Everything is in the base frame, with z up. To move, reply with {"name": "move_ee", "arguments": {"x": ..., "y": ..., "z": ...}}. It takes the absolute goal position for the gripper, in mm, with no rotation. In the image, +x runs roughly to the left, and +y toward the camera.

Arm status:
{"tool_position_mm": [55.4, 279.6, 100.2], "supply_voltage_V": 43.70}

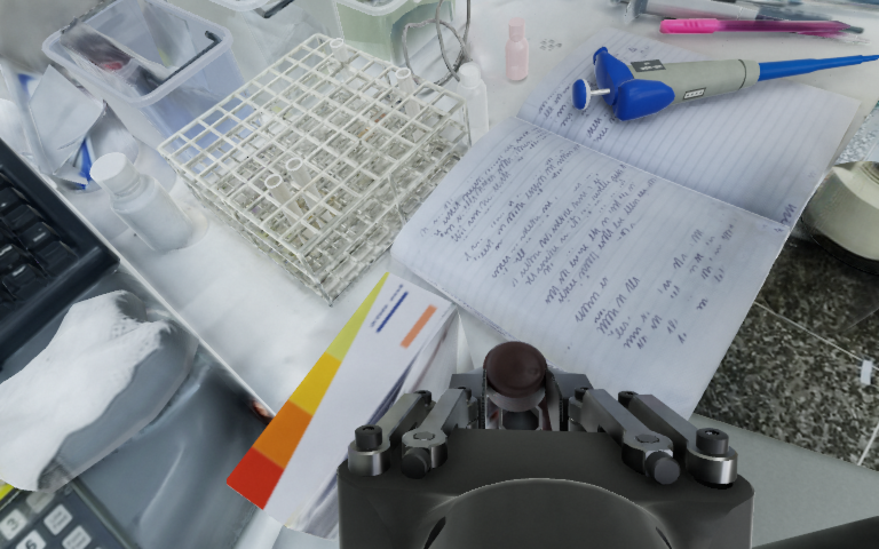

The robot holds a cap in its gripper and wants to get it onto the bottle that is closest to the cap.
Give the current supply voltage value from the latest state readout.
43.70 V

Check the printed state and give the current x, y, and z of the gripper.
[55.4, 279.6, 100.2]
